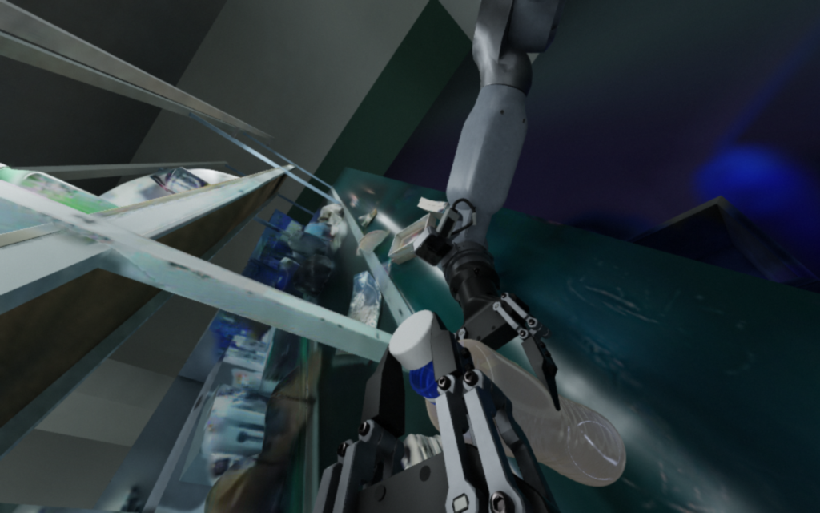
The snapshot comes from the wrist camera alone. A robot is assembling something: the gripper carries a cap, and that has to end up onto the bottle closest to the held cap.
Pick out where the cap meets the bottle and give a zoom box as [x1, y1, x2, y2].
[350, 320, 500, 470]
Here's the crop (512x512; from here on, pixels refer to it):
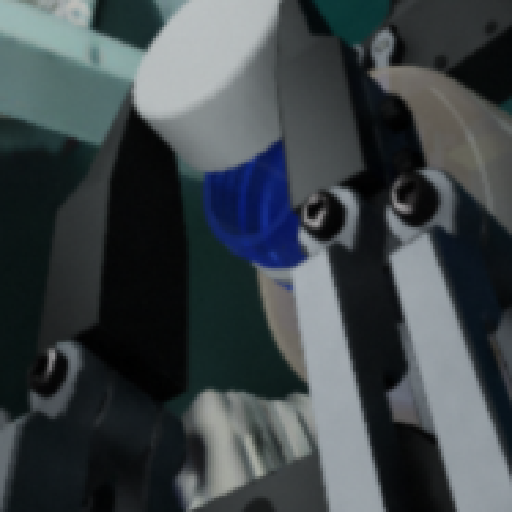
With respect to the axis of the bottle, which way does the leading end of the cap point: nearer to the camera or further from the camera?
nearer
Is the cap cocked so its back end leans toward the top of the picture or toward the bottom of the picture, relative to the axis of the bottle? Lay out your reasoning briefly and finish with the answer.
Leading end at (255, 89)
10 mm back along its center line: (222, 54)
If it were straight, that would be at (215, 69)
The difference has a component of 16.9 px toward the top of the picture
At about 5.52 px/mm, that's 16.9 / 5.52 = 3.1 mm
Its back end leans asin(3.1 / 10) = 18° that way, so its leading end points toward the bottom of the picture
So: up
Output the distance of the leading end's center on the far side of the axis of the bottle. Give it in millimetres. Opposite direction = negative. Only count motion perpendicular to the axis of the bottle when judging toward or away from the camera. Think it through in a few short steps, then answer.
Leading end at (255, 89), bottle at (253, 165)
Gap along the axis ≈ 8.5 mm
Pushed straight on, it lands at (287, 105)
Its miss has a component of 8.1 px nearer to the camera
Scale that way ≈ 3.25 px/mm
Offset = 8.1 / 3.25 = 2.5 mm
So: -2.5
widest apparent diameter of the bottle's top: 164 px
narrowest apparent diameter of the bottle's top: 96 px
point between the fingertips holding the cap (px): (222, 25)
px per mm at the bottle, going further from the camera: 3.3
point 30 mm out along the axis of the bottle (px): (131, 109)
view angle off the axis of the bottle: 52°
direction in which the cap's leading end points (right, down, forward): [0.63, 0.74, 0.25]
